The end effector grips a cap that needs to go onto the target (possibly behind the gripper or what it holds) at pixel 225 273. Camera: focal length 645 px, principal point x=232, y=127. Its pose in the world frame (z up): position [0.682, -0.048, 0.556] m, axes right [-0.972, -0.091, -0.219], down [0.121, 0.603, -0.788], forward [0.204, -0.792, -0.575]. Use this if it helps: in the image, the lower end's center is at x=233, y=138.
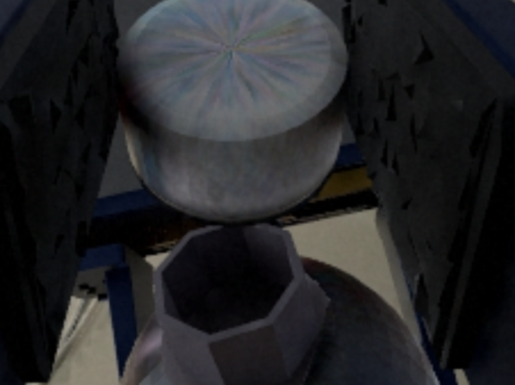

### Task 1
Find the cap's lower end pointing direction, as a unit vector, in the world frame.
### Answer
[0.21, -0.20, -0.96]
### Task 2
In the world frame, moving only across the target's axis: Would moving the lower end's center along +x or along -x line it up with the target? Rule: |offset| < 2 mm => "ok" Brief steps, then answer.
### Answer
Move right ≈ -7.6 mm, along [-0.95, -0.30, 0.00]
Move farther from the camera ≈ -5.3 mm, along [0.30, -0.95, 0.00]
x: -7.6 × -0.95 + -5.3 × 0.3 = 5.6 mm
So: +x
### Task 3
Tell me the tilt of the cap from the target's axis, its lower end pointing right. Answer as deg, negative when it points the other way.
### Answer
-8
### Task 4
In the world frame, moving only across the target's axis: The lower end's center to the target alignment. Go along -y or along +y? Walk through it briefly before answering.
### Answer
Move right ≈ -7.6 mm, along [-0.95, -0.30, 0.00]
Move farther from the camera ≈ -5.3 mm, along [0.30, -0.95, 0.00]
y: -7.6 × -0.3 + -5.3 × -0.95 = 7.3 mm
So: +y
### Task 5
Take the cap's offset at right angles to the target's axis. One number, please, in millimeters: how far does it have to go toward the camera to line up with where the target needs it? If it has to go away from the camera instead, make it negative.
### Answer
+5.3 mm
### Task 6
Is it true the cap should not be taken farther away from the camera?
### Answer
Yes
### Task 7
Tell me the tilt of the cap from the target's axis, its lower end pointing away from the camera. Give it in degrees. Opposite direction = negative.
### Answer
15
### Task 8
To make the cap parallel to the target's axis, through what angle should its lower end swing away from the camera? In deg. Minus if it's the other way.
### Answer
-15
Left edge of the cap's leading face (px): x=130, y=160
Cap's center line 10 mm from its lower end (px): x=232, y=92
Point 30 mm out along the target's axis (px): x=177, y=131
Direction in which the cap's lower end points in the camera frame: [0.03, 0.66, 0.75]
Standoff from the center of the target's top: 22.1 mm
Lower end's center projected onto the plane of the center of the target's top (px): x=261, y=237
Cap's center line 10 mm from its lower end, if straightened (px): x=218, y=84
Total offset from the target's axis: 9.2 mm
